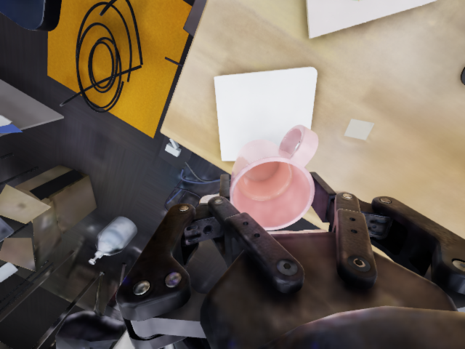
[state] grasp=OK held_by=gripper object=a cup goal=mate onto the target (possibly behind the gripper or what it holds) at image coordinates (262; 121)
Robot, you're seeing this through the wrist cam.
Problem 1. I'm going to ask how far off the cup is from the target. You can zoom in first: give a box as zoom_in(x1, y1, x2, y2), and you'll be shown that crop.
zoom_in(160, 0, 410, 250)
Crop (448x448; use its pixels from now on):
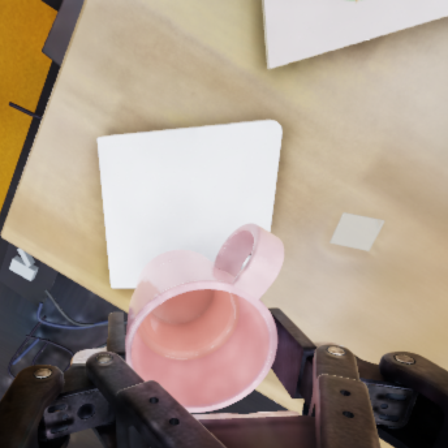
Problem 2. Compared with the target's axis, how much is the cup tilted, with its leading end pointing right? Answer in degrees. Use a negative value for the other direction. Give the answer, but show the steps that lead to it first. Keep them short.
Leading end at x=177, y=289
50 mm back along its center line: x=193, y=334
If it were straight, that would be at x=165, y=337
The difference has a component of 26.3 px right
At about 2.28 px/mm, that's 26.3 / 2.28 = 11.5 mm
Its rear end leans asin(11.5 / 50) = 13° that way, so its leading end points left
Answer: -13
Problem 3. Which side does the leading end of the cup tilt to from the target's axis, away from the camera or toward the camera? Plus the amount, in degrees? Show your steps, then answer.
Leading end at x=177, y=289
50 mm back along its center line: x=193, y=334
If it were straight, that would be at x=165, y=337
The difference has a component of 9.6 px toward the camera
At about 1.9 px/mm, that's 9.6 / 1.9 = 5.1 mm
Its rear end leans asin(5.1 / 50) = 6° that way, so its leading end points away from the camera
Answer: away, 6°
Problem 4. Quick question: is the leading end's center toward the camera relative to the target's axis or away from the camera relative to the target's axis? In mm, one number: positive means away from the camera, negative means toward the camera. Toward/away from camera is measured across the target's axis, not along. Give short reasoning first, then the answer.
Leading end at x=177, y=289, target at x=183, y=216
Gap along the axis ≈ 26.4 mm
Pushed straight on, it lands at x=182, y=271
Its miss has a component of 52.6 px away from the camera
Scale that way ≈ 1.62 px/mm
Offset = 52.6 / 1.62 = 32.5 mm
Answer: +32.5
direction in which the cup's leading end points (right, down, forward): [-0.03, -0.45, 0.89]
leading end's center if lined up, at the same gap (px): x=178, y=230
